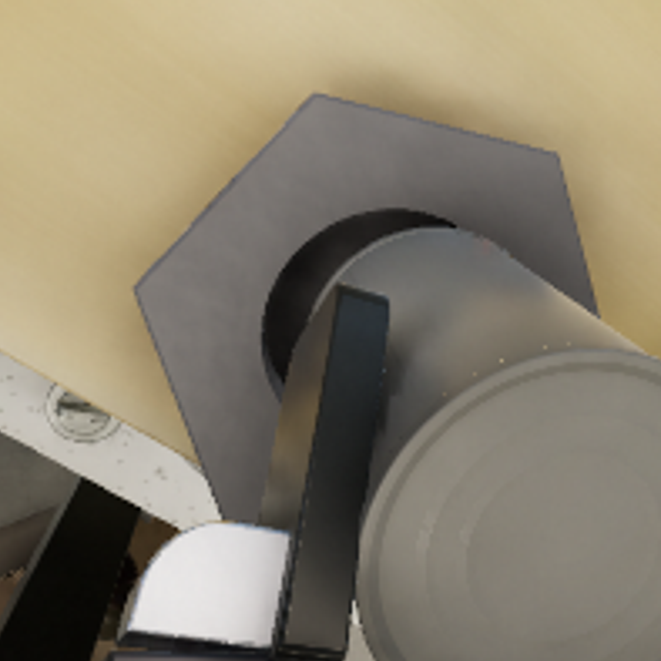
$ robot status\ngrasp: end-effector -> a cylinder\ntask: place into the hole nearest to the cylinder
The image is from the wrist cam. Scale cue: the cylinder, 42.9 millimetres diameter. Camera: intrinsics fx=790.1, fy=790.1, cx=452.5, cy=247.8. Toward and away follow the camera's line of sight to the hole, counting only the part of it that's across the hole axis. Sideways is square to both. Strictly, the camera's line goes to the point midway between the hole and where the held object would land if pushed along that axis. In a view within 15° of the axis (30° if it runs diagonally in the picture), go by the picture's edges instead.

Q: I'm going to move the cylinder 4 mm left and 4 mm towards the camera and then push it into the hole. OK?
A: Not yet. Tilt the cylinder's rear end 4° towards the camera, pivoting on its leading end. Then make that move, and guide it straight in.
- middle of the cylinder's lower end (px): (428, 348)
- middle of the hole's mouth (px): (392, 336)
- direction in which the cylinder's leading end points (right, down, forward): [-0.25, -0.21, 0.94]
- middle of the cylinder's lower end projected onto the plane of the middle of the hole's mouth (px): (425, 342)
